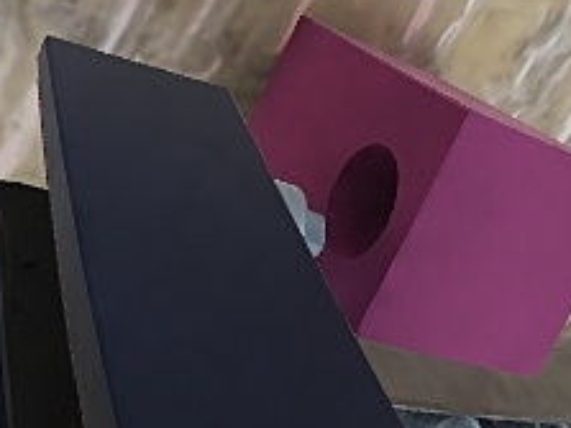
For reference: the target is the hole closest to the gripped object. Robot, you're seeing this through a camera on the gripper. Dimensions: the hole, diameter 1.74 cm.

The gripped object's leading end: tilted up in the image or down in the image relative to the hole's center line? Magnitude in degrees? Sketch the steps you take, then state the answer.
Leading end at (313, 243)
10 mm back along its center line: (248, 223)
If it were straight, that would be at (252, 223)
The difference has a component of 2.0 px down in the image
At about 7.23 px/mm, that's 2.0 / 7.23 = 0.3 mm
Its rear end leans asin(0.3 / 10) = 2° that way, so its leading end points up in the image
Answer: 2° up
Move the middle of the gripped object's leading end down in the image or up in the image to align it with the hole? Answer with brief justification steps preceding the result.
Leading end at (313, 243), hole at (359, 201)
Gap along the axis ≈ 4.0 mm
Pushed straight in, it lands at (336, 250)
Its miss has a component of 54.5 px down in the image
Scale that way ≈ 6.96 px/mm
Offset = 54.5 / 6.96 = 7.8 mm
Answer: up
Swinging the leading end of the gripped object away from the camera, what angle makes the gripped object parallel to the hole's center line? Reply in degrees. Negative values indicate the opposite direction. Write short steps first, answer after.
Leading end at (313, 243)
10 mm back along its center line: (248, 223)
If it were straight, that would be at (252, 223)
The difference has a component of 4.4 px farther from the camera
At about 3.19 px/mm, that's 4.4 / 3.19 = 1.4 mm
Its rear end leans asin(1.4 / 10) = 8° that way, so its leading end points closer to the camera
Answer: 8
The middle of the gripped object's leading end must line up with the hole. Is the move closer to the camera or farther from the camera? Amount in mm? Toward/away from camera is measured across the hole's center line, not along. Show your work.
Leading end at (313, 243), hole at (359, 201)
Gap along the axis ≈ 4.0 mm
Pushed straight in, it lands at (336, 250)
Its miss has a component of 5.8 px farther from the camera
Scale that way ≈ 3.67 px/mm
Offset = 5.8 / 3.67 = 1.6 mm
Answer: 1.6 mm closer
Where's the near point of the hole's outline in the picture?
(392, 210)
